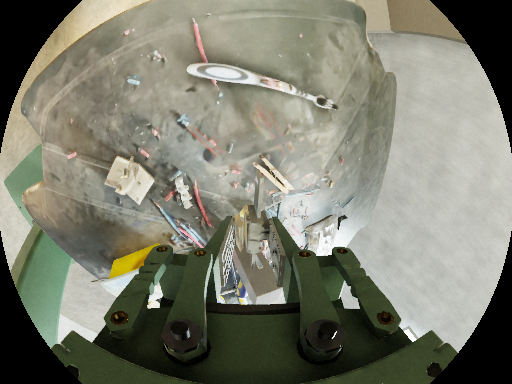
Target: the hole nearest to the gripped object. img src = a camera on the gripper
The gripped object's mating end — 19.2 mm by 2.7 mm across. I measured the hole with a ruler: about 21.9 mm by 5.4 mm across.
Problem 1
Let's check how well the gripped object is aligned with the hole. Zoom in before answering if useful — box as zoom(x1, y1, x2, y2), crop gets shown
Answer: zoom(200, 220, 310, 330)
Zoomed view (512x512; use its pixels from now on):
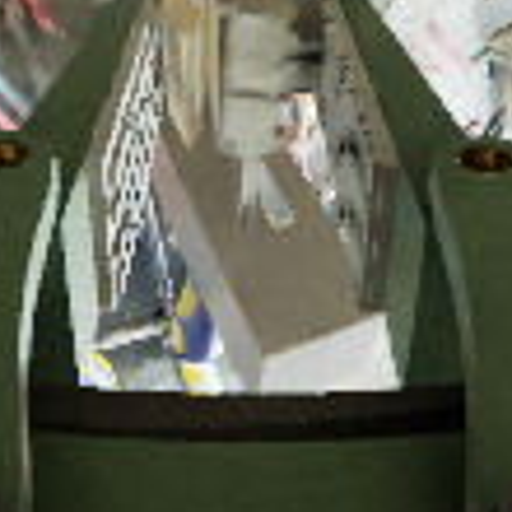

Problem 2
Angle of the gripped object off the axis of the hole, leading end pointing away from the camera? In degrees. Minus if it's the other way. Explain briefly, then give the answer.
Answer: Leading end at (240, 194)
50 mm back along its center line: (251, 22)
If it were straight, that would be at (252, 40)
The difference has a component of 18.4 px away from the camera
At about 3.68 px/mm, that's 18.4 / 3.68 = 5.0 mm
Its tail end leans asin(5.0 / 50) = 6° that way, so its leading end points toward the camera
Answer: -6

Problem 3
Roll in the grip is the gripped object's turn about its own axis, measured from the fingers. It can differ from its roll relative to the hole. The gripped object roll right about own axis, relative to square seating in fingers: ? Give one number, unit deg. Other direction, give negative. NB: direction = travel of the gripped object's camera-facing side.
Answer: +9

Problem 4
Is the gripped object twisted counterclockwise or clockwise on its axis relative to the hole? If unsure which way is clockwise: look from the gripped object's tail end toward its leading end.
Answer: Clockwise

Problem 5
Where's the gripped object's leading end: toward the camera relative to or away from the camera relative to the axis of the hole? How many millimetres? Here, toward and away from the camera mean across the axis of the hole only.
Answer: Toward, 18.7 mm

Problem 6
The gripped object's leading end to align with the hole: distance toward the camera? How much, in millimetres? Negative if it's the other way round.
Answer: -18.7

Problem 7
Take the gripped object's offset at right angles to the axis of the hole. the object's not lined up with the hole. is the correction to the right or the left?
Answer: to the right

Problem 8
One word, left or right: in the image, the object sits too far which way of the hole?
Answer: left
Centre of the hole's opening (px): (265, 188)
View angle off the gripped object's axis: 41°
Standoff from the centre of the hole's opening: 23.0 mm
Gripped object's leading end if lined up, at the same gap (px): (271, 134)
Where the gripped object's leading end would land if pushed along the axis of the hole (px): (236, 245)
